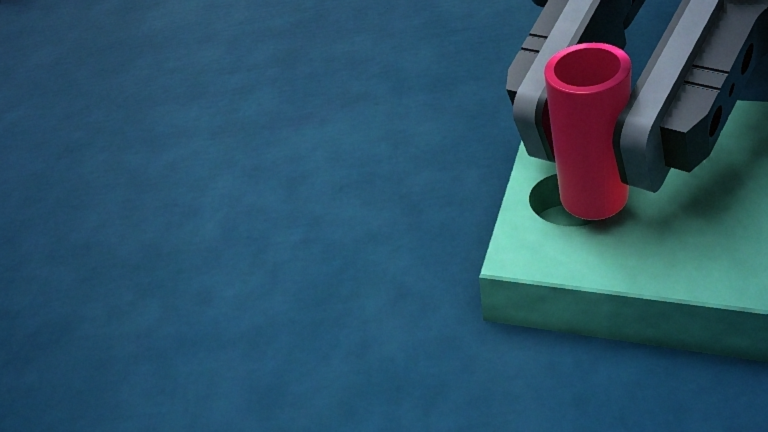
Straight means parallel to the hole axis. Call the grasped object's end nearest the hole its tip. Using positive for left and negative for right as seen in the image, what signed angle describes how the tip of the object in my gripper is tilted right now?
-4°
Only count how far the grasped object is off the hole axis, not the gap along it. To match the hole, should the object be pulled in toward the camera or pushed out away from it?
Pushed out
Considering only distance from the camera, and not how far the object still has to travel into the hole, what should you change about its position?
Move it farther from the camera
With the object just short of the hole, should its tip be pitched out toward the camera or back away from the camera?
Out toward the camera
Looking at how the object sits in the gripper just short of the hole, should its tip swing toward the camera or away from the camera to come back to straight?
Its tip should swing 5° toward the camera.
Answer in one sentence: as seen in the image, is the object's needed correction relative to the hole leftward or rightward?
Its needed correction is leftward.
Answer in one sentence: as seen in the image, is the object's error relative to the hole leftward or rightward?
Its error is rightward.
